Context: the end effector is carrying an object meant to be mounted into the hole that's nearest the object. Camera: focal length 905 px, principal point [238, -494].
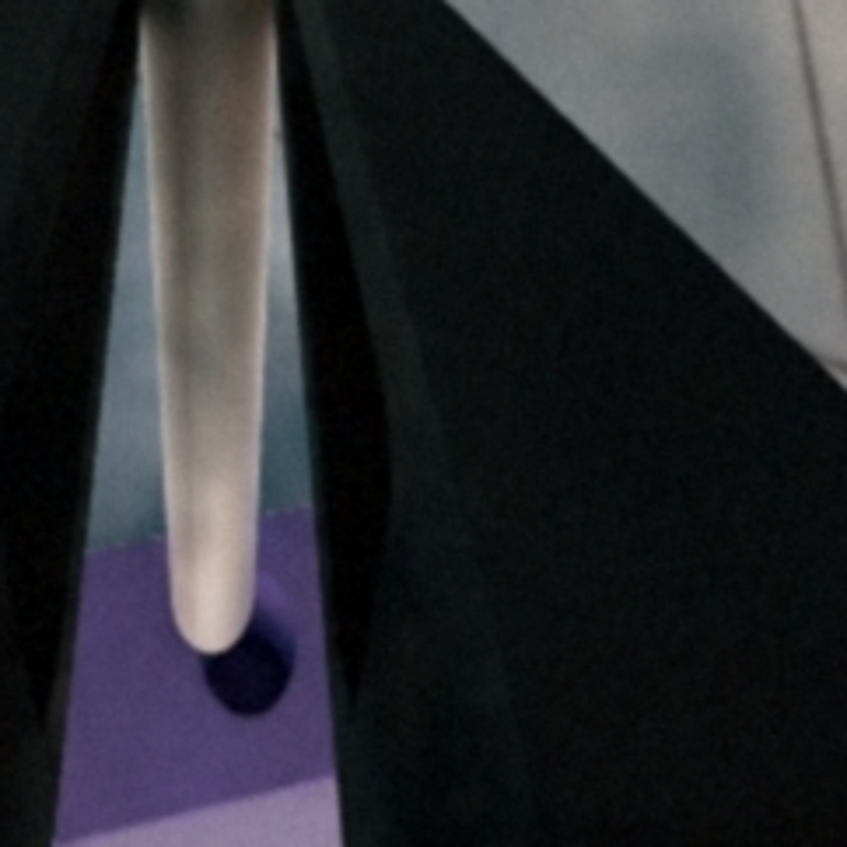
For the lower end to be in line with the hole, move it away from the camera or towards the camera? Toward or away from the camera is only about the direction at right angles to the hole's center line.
Away
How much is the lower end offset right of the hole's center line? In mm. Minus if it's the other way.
-6.7
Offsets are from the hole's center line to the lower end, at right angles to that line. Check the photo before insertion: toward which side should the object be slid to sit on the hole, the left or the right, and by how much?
The right, 6.7 mm
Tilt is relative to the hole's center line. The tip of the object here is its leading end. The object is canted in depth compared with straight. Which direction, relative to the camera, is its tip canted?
Away from the camera
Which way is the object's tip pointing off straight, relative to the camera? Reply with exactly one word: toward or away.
away
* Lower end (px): [212, 588]
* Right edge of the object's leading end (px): [253, 587]
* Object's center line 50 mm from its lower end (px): [211, 465]
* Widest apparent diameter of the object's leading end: 124 px
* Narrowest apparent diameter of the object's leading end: 82 px
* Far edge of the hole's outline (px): [246, 567]
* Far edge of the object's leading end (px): [212, 528]
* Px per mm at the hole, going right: 5.0
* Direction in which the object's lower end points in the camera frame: [-0.01, 0.91, 0.42]
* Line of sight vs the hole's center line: 20 degrees
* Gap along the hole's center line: 24.9 mm
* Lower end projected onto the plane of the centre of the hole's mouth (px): [214, 660]
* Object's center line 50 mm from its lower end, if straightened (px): [209, 421]
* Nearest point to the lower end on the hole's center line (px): [247, 566]
